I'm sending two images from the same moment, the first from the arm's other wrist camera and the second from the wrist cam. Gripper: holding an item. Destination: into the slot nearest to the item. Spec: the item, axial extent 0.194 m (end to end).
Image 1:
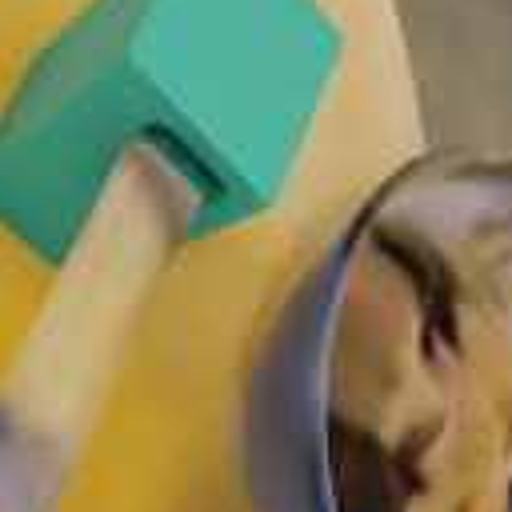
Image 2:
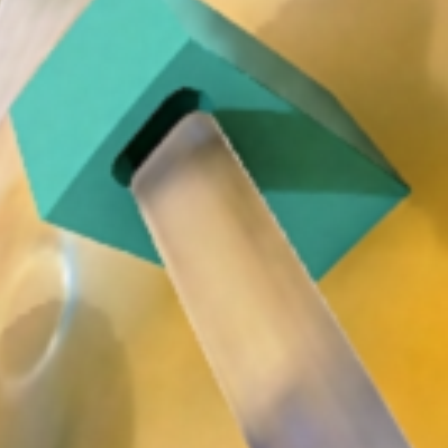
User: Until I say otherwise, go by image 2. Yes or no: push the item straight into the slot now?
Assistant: No. Shift the item 2.6 mm toward the camera. Then push it straight in.
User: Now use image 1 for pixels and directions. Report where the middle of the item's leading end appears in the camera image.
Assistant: (163, 175)
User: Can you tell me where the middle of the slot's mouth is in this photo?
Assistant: (179, 165)
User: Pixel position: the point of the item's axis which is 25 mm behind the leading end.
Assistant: (108, 286)
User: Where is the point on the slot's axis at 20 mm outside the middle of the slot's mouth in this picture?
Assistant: (137, 254)
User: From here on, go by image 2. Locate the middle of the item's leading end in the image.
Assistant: (172, 155)
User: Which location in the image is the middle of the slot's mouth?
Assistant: (162, 139)
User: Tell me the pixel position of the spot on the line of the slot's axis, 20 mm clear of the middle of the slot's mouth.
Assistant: (198, 207)
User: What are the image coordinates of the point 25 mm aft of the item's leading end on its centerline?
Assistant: (220, 246)
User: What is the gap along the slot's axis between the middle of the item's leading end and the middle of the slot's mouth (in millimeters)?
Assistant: 1.9
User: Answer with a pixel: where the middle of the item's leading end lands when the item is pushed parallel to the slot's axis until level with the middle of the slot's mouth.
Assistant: (169, 149)
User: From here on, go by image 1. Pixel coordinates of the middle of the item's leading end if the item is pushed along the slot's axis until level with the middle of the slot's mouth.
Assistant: (166, 167)
